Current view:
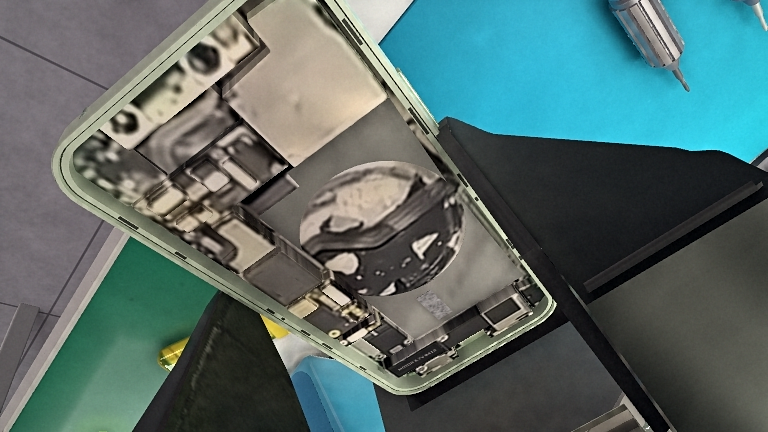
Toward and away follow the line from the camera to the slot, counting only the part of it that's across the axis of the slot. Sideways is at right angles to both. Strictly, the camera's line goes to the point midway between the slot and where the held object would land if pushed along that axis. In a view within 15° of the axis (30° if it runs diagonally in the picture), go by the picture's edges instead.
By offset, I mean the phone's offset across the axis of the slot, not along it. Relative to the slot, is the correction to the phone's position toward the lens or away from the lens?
Away from the lens
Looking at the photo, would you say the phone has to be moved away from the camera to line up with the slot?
Yes
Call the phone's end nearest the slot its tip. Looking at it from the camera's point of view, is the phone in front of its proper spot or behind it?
front
